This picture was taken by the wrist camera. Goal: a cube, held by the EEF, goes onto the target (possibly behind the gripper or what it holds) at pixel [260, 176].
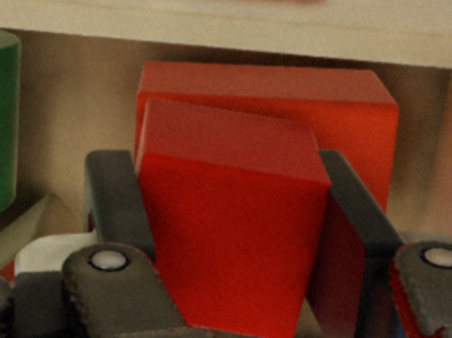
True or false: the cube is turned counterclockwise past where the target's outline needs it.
False
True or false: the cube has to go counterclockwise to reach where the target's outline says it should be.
True.
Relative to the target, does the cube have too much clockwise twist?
Yes.
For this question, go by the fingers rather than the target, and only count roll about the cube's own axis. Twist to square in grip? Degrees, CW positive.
-7°
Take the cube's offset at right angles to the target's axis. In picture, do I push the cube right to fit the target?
Yes
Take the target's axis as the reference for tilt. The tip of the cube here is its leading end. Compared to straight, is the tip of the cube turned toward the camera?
Yes
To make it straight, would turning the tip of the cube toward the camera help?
No
